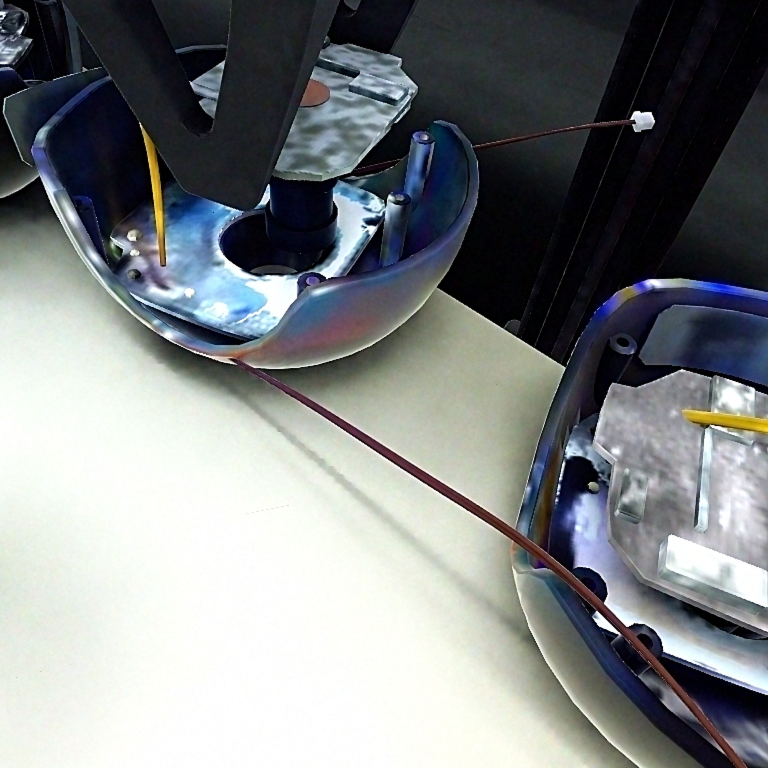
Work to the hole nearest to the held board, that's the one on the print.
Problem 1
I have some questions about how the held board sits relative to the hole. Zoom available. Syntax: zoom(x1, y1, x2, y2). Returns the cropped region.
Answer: zoom(140, 10, 440, 310)
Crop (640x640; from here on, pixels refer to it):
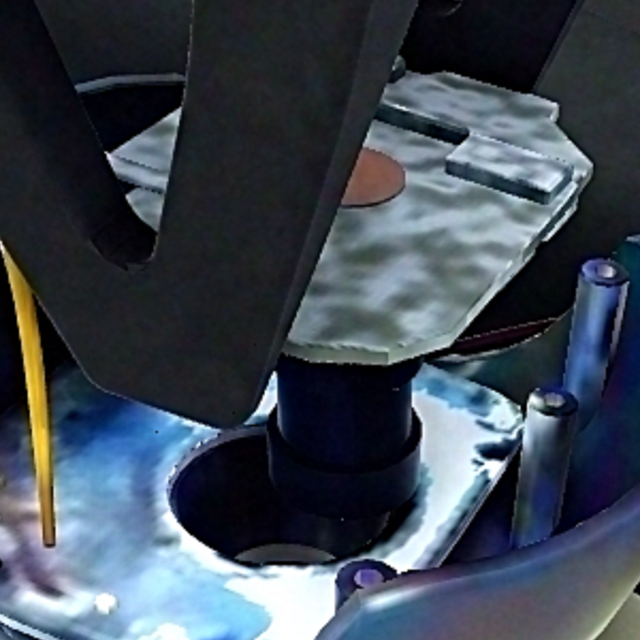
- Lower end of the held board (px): [345, 475]
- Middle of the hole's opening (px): [283, 490]
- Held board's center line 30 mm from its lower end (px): [344, 211]
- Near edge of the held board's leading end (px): [346, 523]
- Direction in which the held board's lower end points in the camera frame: [-0.09, 0.64, 0.77]

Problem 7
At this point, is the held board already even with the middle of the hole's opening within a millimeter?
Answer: Yes
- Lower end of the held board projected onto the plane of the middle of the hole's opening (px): [345, 477]
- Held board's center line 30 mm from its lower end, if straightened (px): [349, 209]

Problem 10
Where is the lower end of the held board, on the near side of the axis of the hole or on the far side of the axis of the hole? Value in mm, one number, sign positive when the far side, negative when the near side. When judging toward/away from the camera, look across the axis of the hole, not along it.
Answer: +3

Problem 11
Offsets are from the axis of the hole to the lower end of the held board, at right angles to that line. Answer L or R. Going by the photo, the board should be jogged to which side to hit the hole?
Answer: L

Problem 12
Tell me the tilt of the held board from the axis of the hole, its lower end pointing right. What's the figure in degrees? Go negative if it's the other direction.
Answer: +1
